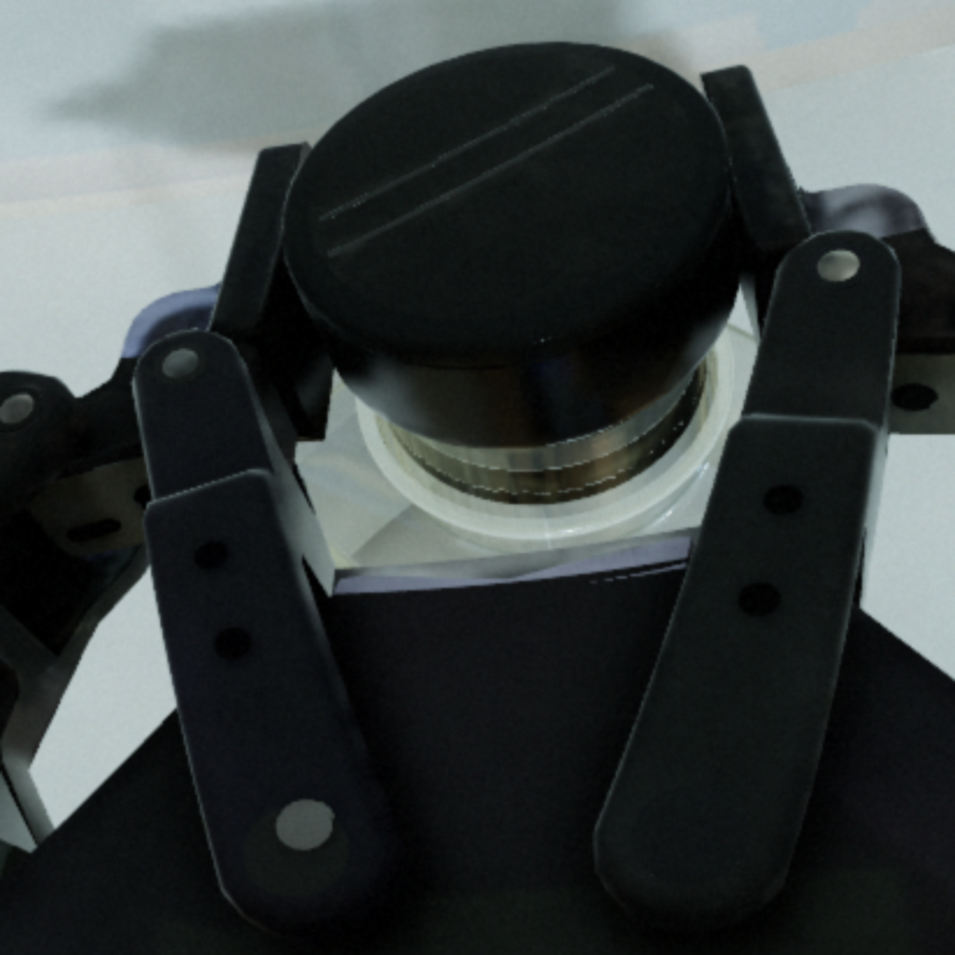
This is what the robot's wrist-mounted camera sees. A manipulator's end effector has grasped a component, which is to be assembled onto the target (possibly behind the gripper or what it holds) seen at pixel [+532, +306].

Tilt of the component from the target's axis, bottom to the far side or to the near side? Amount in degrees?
near side, 3°
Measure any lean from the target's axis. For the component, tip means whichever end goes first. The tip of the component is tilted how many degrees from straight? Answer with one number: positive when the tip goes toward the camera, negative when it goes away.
+3°
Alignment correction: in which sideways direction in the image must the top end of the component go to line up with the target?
Right
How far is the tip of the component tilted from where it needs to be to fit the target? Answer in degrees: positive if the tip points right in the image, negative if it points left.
+4°
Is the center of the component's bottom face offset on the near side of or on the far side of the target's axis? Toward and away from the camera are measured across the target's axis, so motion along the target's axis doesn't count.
near side
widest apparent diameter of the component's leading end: 423 px
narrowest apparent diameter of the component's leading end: 301 px
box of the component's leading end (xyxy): [324, 142, 741, 452]
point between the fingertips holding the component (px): [512, 146]
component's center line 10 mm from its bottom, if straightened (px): [520, 227]
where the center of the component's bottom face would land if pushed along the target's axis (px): [535, 320]
